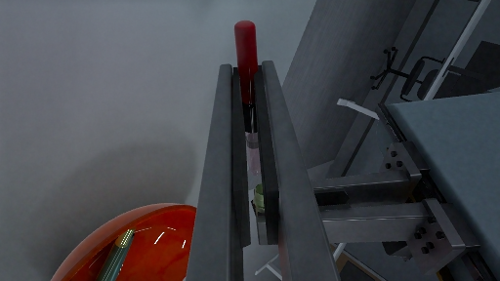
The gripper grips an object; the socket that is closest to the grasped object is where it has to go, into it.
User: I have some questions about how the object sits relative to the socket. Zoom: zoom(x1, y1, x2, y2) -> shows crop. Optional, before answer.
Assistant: zoom(210, 120, 310, 220)
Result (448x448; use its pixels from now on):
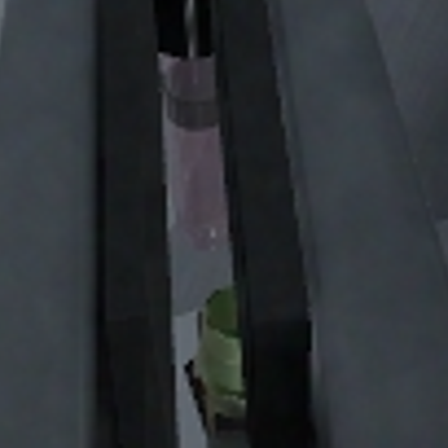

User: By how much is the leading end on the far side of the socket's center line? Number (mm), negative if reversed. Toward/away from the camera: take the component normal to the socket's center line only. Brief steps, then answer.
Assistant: Leading end at x=208, y=230, socket at x=238, y=311
Gap along the axis ≈ 14.8 mm
Pushed straight in, it lands at x=213, y=308
Its miss has a component of 4.4 px away from the camera
Scale that way ≈ 7.3 px/mm
Offset = 4.4 / 7.3 = 0.6 mm
Answer: 0.6

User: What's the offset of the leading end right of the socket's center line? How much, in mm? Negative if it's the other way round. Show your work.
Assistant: Leading end at x=208, y=230, socket at x=238, y=311
Gap along the axis ≈ 14.8 mm
Pushed straight in, it lands at x=213, y=308
Its miss has a component of 24.2 px left
Scale that way ≈ 8.64 px/mm
Offset = 24.2 / 8.64 = 2.8 mm
Answer: -2.8

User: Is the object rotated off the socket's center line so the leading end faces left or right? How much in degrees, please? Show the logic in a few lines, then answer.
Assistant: Leading end at x=208, y=230
30 mm back along its center line: x=191, y=26
If it were straight, that would be at x=194, y=26
The difference has a component of 2.5 px left
At about 11.16 px/mm, that's 2.5 / 11.16 = 0.2 mm
Its tail end leans asin(0.2 / 30) = 0° that way
Answer: 0°

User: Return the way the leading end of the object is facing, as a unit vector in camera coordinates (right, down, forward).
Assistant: [0.07, 0.69, 0.72]

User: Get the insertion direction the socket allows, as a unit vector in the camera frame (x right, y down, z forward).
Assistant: [0.06, 0.69, 0.72]
